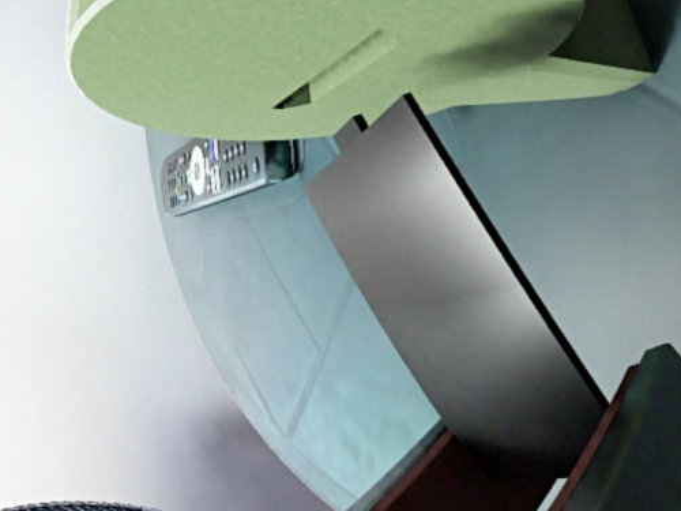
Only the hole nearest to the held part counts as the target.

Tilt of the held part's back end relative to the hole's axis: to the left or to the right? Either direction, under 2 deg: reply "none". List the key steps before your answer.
Leading end at [346, 125]
50 mm back along its center line: [537, 430]
If it were straight, that would be at [418, 478]
The difference has a component of 126.8 px to the right
At about 7.79 px/mm, that's 126.8 / 7.79 = 16.3 mm
Its back end leans asin(16.3 / 50) = 19° that way, so its leading end points to the left
So: Right

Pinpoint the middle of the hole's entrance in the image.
[333, 76]

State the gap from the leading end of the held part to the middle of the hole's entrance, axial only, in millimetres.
7.4 mm

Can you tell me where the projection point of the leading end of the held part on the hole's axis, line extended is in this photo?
[341, 126]

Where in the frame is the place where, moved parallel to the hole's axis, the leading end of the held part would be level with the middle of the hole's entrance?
[338, 75]
